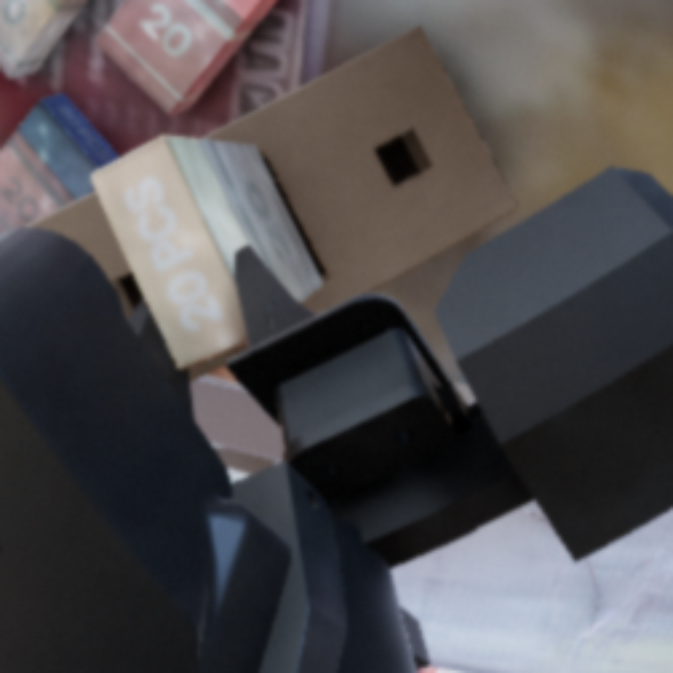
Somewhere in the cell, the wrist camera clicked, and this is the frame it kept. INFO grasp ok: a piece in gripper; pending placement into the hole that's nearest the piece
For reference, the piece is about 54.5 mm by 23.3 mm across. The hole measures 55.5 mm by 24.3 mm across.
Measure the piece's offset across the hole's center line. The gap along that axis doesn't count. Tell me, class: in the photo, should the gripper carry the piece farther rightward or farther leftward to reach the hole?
It should carry it farther rightward.

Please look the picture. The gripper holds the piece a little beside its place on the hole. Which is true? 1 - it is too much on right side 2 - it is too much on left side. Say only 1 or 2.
2

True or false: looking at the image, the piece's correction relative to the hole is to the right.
True

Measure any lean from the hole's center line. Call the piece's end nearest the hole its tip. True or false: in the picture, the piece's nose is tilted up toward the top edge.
True

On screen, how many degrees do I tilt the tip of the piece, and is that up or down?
3.9°, down

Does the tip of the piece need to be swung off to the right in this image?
No.
